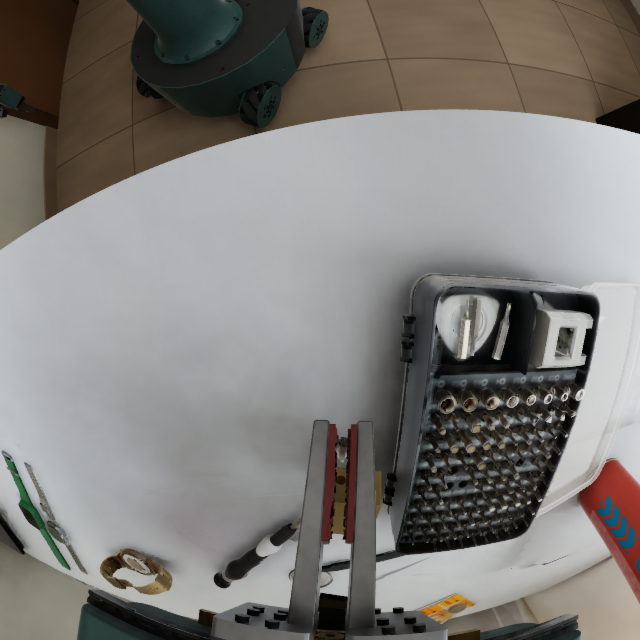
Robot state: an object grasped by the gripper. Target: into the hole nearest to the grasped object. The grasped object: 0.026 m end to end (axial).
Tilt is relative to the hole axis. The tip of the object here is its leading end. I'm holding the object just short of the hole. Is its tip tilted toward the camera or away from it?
Away from the camera.
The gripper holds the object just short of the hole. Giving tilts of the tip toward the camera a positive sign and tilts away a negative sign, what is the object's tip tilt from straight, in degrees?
-20.3°
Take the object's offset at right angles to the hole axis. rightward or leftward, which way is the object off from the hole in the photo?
leftward
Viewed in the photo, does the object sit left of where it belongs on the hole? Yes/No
Yes
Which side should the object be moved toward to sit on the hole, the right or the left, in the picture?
right
